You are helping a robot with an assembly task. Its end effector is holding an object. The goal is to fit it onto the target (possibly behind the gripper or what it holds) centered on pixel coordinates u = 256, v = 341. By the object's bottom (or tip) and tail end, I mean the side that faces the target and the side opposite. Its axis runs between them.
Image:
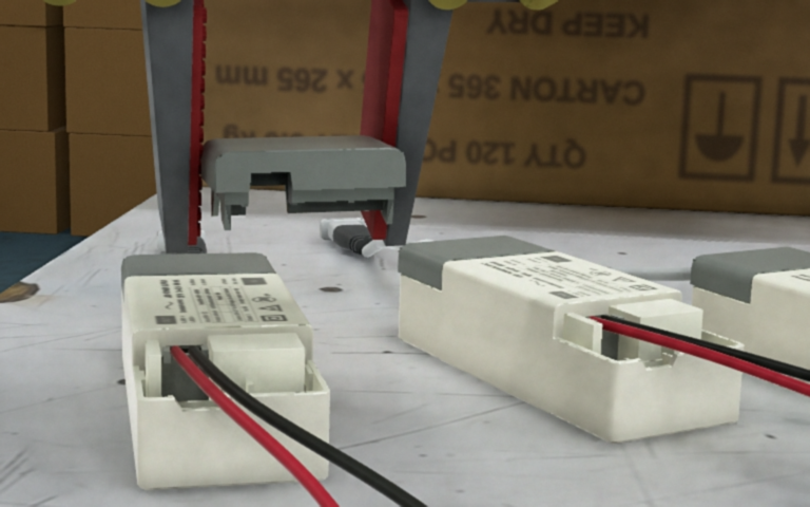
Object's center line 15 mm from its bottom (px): (299, 152)
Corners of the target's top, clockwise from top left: (207, 335), (296, 332), (306, 347), (213, 350)
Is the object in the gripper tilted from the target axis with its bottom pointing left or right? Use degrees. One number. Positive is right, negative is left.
+1
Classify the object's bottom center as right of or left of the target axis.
Right
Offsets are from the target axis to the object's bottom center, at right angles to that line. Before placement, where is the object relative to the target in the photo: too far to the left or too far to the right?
It's too far to the right.
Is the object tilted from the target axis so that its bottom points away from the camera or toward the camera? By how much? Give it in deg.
Toward, 1°
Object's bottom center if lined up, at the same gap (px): (256, 222)
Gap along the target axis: 2.63 cm
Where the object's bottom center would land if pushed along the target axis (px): (298, 339)
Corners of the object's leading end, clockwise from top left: (211, 216), (368, 211), (392, 227), (224, 233)
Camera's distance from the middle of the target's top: 31.1 cm
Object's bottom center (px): (300, 221)
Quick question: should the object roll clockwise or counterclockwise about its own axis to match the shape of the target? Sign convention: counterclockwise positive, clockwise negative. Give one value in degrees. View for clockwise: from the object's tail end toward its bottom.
-1
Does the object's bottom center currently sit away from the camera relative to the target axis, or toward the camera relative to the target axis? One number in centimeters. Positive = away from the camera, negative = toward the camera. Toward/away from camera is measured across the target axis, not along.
+0.15
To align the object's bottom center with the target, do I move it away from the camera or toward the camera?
Toward
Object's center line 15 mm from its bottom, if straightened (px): (301, 152)
